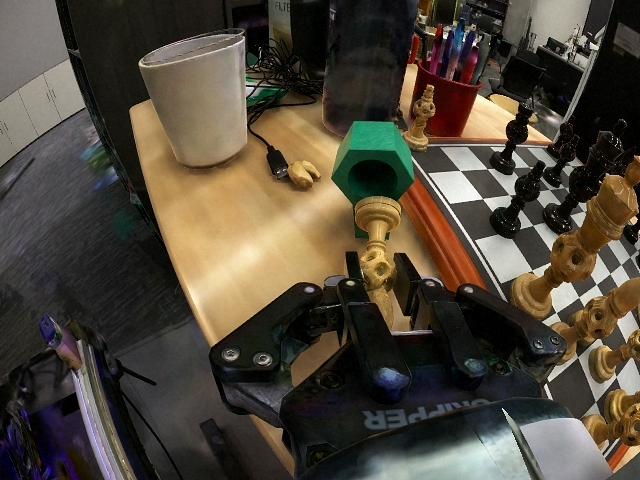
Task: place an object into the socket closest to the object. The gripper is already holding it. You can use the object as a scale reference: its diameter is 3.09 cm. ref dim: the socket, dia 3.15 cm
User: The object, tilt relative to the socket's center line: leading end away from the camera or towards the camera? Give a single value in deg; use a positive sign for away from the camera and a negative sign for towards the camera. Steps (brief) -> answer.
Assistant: If it were straight, the object would be seen about 45° from end-on
It's seen about 56° from end-on
Its rear end leans 56 - 45 = 11° away from the camera, so its leading end points towards the camera
Answer: -11
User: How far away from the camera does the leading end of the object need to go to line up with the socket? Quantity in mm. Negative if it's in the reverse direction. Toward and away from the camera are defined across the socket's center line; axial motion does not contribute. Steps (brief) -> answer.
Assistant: Leading end at [377, 210], socket at [372, 180]
Gap along the axis ≈ 3.7 mm
Pushed straight in, it lands at [377, 206]
Its miss has a component of 25.4 px away from the camera
Scale that way ≈ 1.16 px/mm
Offset = 25.4 / 1.16 = 21.9 mm
Answer: -21.9
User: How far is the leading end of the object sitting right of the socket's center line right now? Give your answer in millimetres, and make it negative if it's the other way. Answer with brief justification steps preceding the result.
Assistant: Leading end at [377, 210], socket at [372, 180]
Gap along the axis ≈ 3.7 mm
Pushed straight in, it lands at [377, 206]
Its miss has a component of 6.8 px right
Scale that way ≈ 1.54 px/mm
Offset = 6.8 / 1.54 = 4.4 mm
Answer: +4.4
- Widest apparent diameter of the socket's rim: 50 px
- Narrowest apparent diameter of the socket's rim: 39 px
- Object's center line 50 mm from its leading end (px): [375, 281]
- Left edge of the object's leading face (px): [354, 209]
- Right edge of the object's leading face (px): [400, 211]
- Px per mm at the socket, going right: 1.6
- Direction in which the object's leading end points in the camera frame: [0.12, -0.88, 0.46]
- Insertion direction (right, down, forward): [0.17, -0.77, 0.61]
